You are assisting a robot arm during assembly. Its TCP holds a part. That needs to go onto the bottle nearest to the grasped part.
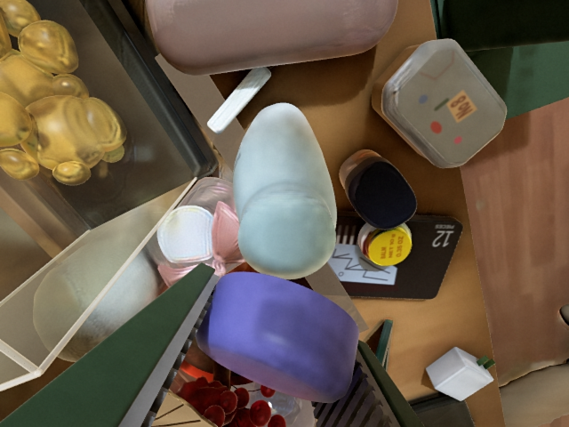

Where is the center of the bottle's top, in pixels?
(286, 241)
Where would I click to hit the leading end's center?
(284, 312)
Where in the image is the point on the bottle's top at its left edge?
(237, 241)
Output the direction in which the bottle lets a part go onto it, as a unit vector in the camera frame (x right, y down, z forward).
[-0.01, -0.45, 0.89]
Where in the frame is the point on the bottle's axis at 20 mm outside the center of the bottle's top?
(287, 274)
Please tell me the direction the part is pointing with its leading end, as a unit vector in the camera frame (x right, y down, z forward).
[0.33, -0.73, 0.60]
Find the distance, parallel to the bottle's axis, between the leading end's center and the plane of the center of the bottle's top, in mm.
32.6 mm
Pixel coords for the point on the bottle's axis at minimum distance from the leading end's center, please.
(288, 303)
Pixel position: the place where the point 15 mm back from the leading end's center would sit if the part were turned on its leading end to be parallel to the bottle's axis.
(285, 359)
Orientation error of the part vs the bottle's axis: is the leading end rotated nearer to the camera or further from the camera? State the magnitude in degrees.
nearer, 23.7 degrees
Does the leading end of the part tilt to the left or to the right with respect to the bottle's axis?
right
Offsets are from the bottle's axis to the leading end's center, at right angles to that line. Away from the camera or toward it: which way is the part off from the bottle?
away
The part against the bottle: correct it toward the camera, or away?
toward the camera
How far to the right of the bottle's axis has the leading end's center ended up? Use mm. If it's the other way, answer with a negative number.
-1.0
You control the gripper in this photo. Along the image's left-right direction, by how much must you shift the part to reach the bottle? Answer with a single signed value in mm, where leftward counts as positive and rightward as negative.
-1.0 mm
